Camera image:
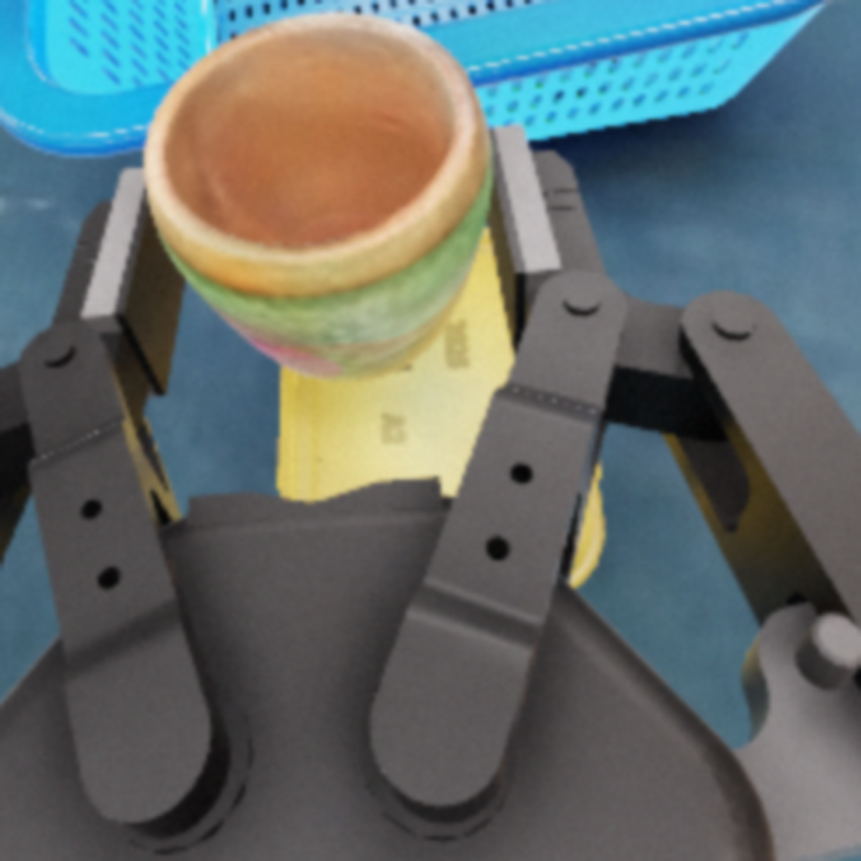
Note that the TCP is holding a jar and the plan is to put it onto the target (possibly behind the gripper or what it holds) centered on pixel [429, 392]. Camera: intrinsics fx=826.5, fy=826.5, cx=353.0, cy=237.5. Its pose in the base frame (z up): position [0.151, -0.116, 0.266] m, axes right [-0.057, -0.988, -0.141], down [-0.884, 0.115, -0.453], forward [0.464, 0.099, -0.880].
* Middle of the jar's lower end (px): [352, 290]
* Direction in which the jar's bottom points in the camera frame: [0.14, 0.58, 0.80]

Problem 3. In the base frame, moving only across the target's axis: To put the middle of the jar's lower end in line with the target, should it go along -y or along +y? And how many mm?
-y, 13 mm

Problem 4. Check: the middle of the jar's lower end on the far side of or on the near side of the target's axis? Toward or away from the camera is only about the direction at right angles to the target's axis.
Far side

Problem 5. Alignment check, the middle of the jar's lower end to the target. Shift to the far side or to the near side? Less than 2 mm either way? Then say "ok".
Near side

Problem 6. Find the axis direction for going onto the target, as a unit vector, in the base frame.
[0.00, 0.00, -1.00]

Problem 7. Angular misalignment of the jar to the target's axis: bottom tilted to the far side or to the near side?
Near side

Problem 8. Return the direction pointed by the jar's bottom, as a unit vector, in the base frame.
[-0.15, 0.01, -0.99]
